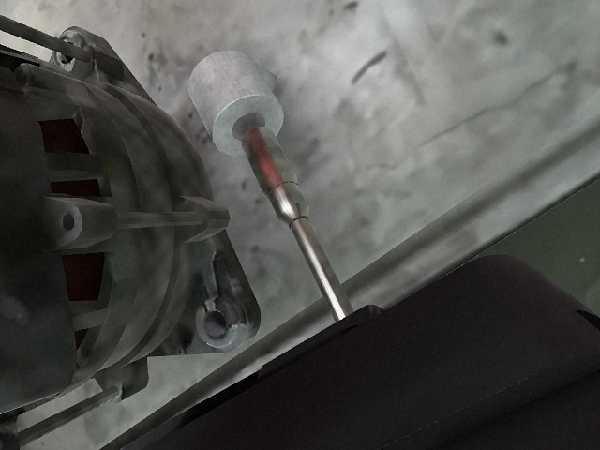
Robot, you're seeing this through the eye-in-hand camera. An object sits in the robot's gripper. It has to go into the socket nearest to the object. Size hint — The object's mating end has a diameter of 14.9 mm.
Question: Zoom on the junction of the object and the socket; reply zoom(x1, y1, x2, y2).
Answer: zoom(170, 100, 340, 270)
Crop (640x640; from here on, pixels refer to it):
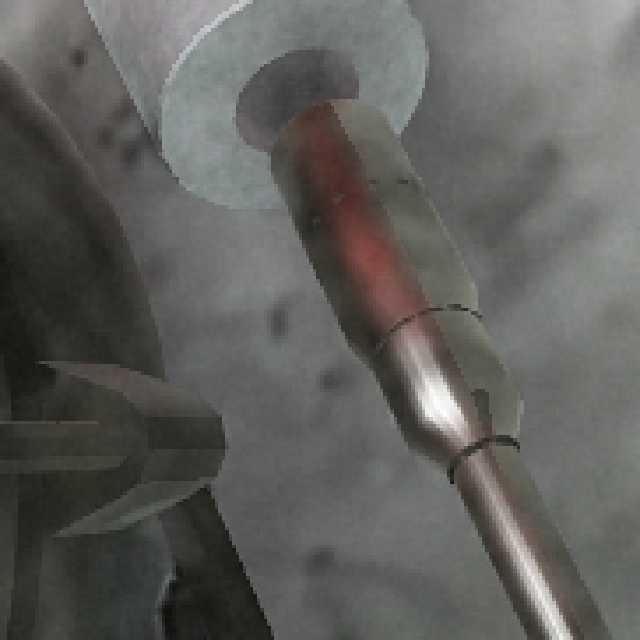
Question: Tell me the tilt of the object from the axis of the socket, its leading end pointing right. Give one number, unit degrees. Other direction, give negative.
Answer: 3
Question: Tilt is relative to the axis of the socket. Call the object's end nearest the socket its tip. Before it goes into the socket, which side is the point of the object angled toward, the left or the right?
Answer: It's angled toward the right.
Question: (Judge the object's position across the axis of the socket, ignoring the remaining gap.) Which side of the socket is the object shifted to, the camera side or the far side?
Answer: The camera side, 2.4 mm.
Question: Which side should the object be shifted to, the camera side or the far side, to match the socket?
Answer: The far side, 2.4 mm.
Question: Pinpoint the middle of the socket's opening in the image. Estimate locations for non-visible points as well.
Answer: (297, 102)
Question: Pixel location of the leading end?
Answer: (328, 145)
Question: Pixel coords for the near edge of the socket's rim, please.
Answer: (272, 59)
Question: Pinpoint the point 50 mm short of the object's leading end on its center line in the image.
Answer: (502, 499)
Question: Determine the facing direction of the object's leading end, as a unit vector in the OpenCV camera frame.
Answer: [-0.39, -0.79, 0.47]
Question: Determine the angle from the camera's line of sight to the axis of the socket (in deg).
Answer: 47°
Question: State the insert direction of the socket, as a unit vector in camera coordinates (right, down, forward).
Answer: [-0.44, -0.77, 0.47]
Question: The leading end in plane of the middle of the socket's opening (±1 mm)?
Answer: No
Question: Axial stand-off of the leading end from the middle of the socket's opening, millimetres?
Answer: 10.1 mm
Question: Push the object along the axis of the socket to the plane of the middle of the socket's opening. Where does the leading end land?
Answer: (294, 86)
